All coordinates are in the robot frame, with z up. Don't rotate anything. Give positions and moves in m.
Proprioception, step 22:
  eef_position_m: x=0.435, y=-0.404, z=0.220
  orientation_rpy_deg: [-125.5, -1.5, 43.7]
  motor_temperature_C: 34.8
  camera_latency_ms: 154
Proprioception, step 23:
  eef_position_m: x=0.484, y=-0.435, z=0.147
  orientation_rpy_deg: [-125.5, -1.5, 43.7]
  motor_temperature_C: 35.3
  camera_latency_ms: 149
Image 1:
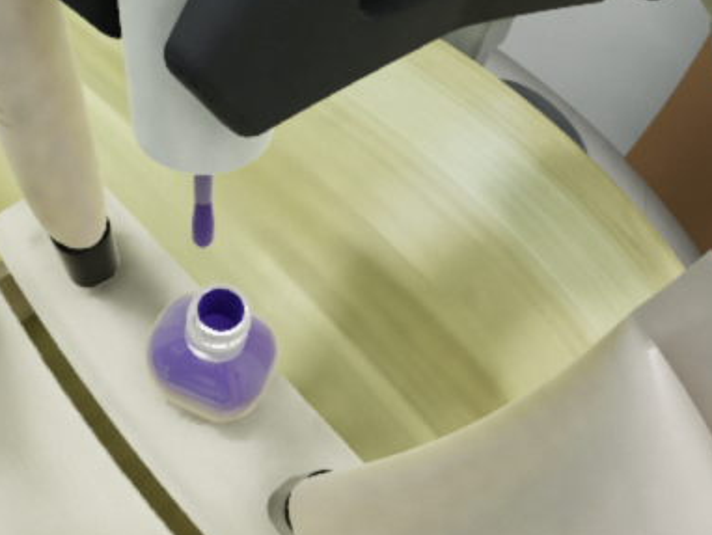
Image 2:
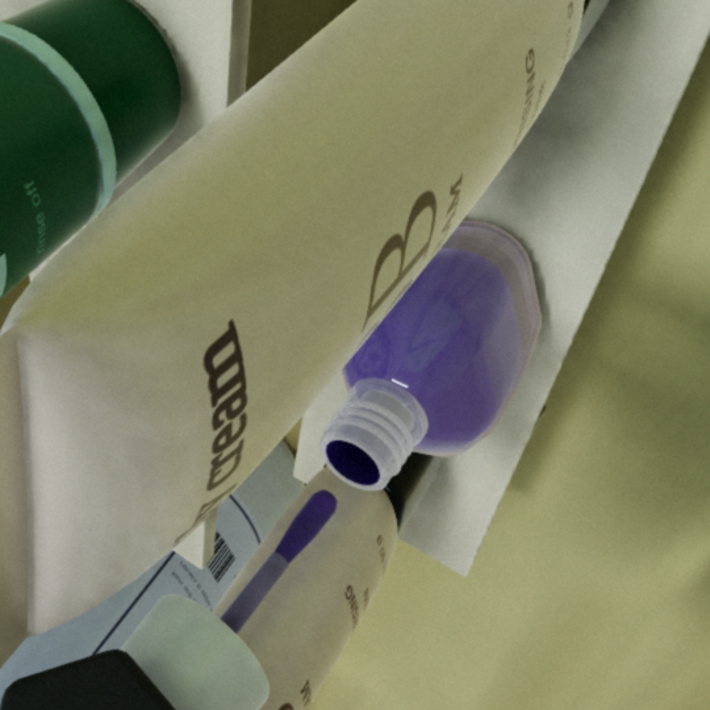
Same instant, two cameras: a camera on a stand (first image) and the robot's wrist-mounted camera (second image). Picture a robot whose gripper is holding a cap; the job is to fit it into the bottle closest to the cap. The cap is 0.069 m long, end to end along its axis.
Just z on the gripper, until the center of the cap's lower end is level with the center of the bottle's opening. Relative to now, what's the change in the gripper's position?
x=0.000, y=0.000, z=-0.013

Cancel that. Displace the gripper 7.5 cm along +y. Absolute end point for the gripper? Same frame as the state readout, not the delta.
x=0.484, y=-0.360, z=0.147

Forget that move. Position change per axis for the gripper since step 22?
x=0.049, y=-0.031, z=-0.073
